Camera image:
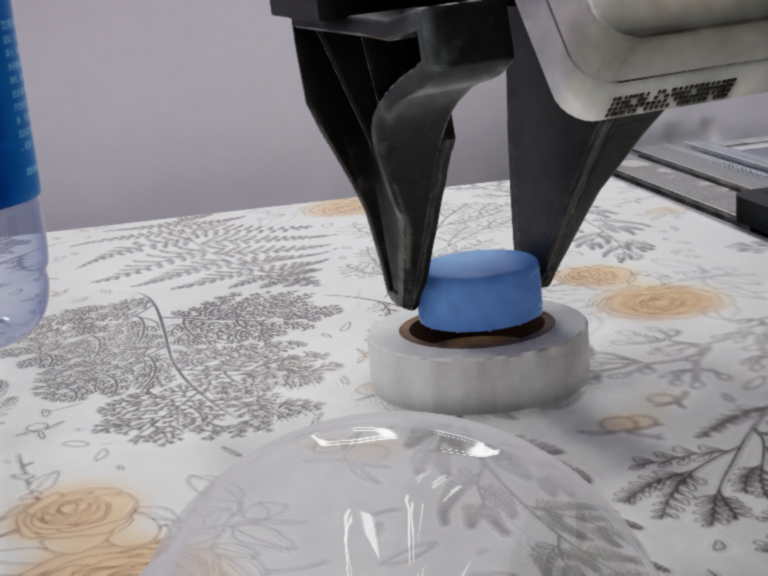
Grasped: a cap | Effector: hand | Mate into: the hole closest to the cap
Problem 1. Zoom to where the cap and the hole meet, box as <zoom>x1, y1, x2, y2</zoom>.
<zoom>390, 210, 650, 470</zoom>
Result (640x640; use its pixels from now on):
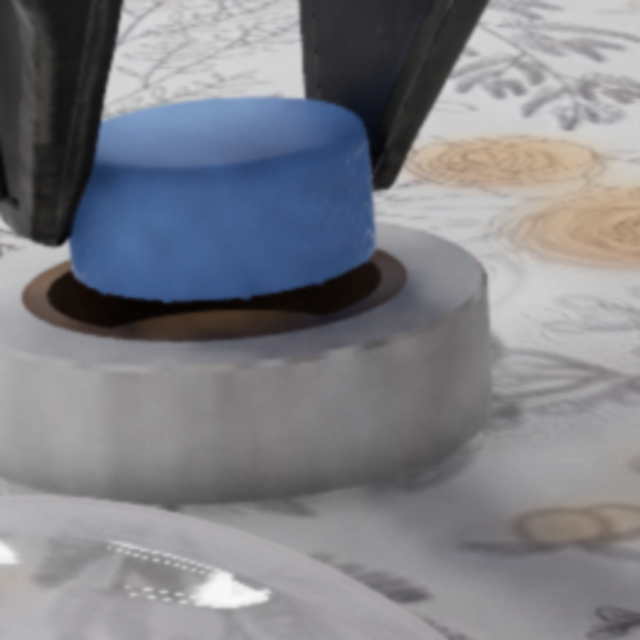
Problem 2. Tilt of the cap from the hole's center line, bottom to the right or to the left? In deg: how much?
Right, 1°
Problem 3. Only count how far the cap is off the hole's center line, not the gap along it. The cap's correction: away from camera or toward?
Away from the camera.
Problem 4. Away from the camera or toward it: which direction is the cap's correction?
Away from the camera.
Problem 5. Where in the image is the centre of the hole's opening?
[213, 283]
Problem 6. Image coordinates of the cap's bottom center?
[224, 257]
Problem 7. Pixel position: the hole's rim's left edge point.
[46, 293]
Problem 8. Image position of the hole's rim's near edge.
[216, 332]
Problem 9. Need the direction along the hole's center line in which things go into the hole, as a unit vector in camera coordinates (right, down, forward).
[0.08, 0.97, 0.25]
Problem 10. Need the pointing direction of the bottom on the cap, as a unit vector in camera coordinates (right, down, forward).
[0.10, 0.96, 0.25]
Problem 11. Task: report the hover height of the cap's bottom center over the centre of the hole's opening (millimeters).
3 mm
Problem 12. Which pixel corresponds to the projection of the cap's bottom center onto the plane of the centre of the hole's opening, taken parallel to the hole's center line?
[225, 287]
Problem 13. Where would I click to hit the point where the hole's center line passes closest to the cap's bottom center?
[211, 254]
